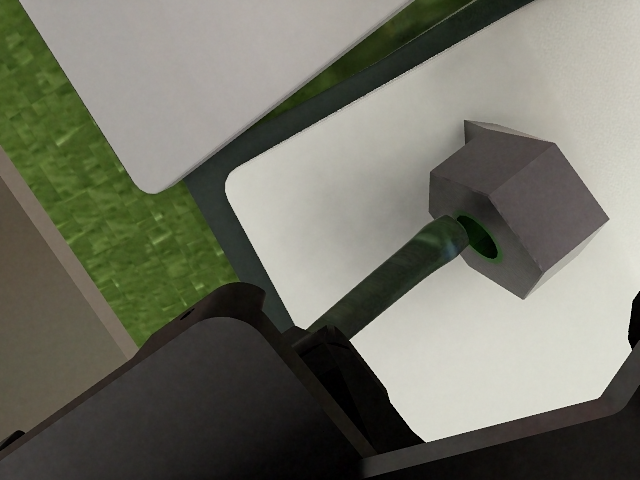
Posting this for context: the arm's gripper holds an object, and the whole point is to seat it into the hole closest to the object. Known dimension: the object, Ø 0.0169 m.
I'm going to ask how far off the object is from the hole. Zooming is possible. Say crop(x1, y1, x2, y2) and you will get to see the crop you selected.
crop(360, 130, 570, 340)
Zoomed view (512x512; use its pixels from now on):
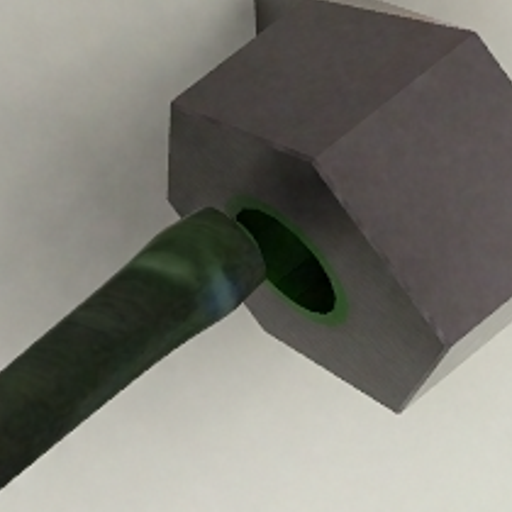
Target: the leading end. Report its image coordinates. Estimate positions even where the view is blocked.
(239, 236)
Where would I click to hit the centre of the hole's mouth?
(283, 261)
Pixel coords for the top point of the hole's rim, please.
(238, 210)
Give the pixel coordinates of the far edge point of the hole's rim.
(263, 275)
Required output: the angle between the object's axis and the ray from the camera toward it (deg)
69.0
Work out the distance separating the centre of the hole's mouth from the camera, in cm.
17.4 cm
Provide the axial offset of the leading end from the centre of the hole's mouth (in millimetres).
4
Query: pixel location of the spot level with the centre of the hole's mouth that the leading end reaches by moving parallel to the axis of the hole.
(257, 222)
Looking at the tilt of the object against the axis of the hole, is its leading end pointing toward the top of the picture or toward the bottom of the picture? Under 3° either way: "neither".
neither
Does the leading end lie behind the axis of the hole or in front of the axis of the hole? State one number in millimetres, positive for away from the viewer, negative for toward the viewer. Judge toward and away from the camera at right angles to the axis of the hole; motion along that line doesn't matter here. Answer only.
-3
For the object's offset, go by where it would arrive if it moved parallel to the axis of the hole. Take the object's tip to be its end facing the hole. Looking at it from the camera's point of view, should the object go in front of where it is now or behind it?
behind
